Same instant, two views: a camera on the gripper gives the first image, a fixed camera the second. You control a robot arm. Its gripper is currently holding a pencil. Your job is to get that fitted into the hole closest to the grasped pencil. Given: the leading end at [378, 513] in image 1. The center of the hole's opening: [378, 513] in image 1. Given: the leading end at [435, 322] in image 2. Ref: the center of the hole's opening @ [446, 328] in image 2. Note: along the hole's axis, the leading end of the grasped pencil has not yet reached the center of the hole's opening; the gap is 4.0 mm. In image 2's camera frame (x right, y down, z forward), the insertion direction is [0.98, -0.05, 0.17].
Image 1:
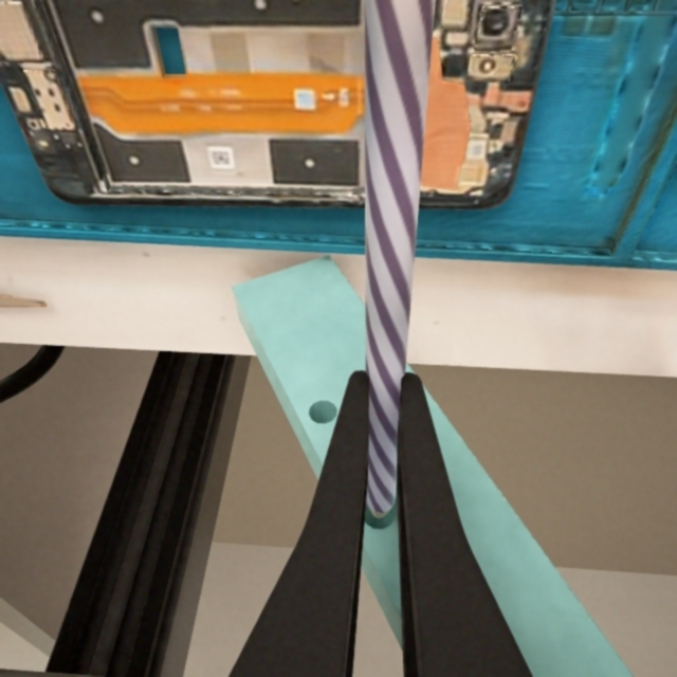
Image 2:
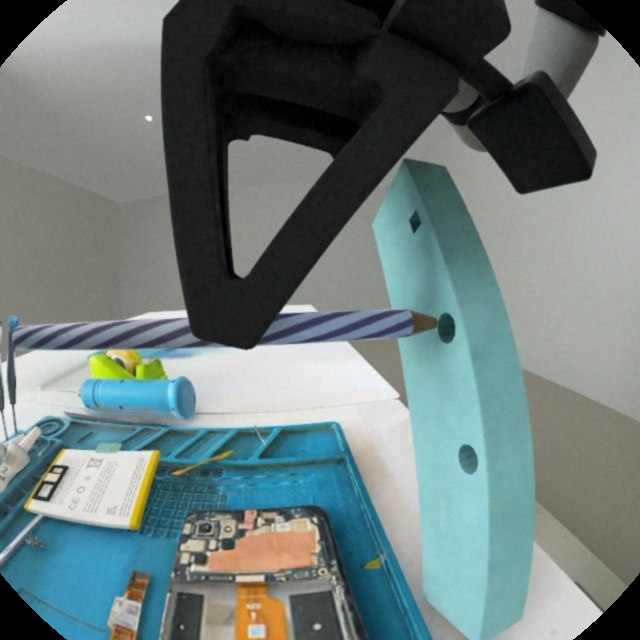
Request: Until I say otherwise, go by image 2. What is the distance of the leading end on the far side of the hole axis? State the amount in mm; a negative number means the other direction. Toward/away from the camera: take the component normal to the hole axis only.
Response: 0

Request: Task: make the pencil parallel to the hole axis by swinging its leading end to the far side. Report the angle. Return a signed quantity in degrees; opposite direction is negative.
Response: -0.3

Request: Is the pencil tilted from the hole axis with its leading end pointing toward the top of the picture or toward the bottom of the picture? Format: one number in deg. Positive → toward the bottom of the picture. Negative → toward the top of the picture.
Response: +0.6
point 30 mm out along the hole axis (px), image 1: [381, 456]
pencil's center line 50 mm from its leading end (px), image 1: [382, 405]
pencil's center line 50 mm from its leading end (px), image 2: [246, 331]
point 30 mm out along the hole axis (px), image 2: [345, 335]
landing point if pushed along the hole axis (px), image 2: [446, 321]
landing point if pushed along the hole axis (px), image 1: [378, 519]
